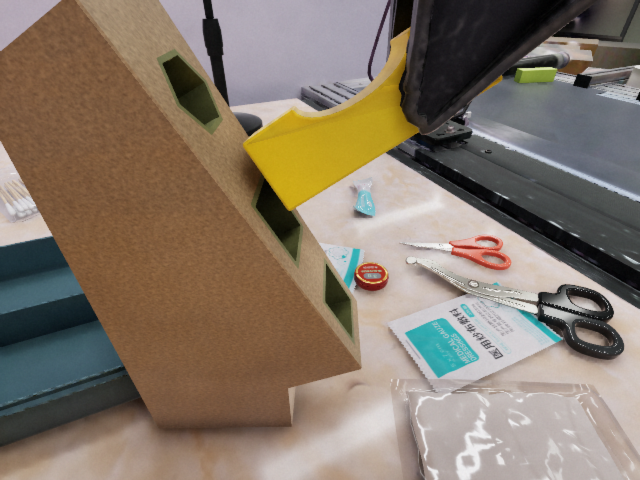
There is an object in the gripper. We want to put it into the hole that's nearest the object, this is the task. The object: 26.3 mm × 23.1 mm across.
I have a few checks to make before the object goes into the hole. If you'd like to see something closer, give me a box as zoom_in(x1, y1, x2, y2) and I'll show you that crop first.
zoom_in(160, 0, 500, 340)
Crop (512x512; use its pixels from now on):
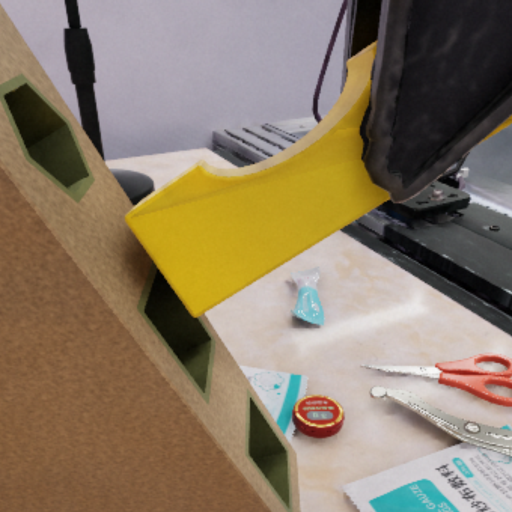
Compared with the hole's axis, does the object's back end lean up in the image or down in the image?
up
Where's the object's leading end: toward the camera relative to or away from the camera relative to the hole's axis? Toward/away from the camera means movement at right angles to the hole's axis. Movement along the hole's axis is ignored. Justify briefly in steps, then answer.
Leading end at [164, 258], hole at [181, 327]
Gap along the axis ≈ 5.9 mm
Pushed straight in, it lands at [143, 269]
Its miss has a component of 10.1 px toward the camera
Scale that way ≈ 1.58 px/mm
Offset = 10.1 / 1.58 = 6.4 mm
Answer: toward
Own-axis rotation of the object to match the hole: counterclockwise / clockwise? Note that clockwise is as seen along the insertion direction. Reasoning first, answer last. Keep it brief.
Across its leading end, its midline runs from [130, 209] to [196, 304]
Matched to the hole, that would run from [129, 211] to [195, 301]
So it's rolled about 10° clockwise
Answer: counterclockwise
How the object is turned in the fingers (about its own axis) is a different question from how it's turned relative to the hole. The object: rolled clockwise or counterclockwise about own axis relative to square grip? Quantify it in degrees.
0°
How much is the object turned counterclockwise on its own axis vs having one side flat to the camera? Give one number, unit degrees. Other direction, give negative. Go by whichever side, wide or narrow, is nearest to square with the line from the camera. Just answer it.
8
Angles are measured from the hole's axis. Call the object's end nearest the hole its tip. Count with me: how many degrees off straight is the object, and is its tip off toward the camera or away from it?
8 degrees, toward the camera.
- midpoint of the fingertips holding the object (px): [335, 146]
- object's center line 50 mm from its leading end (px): [355, 135]
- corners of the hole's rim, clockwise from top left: [159, 261], [211, 339], [204, 394], [143, 311]
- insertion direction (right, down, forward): [-0.89, 0.35, 0.30]
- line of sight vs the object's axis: 78°
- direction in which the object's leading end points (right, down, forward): [-0.85, 0.50, 0.18]
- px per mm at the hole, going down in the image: 4.0
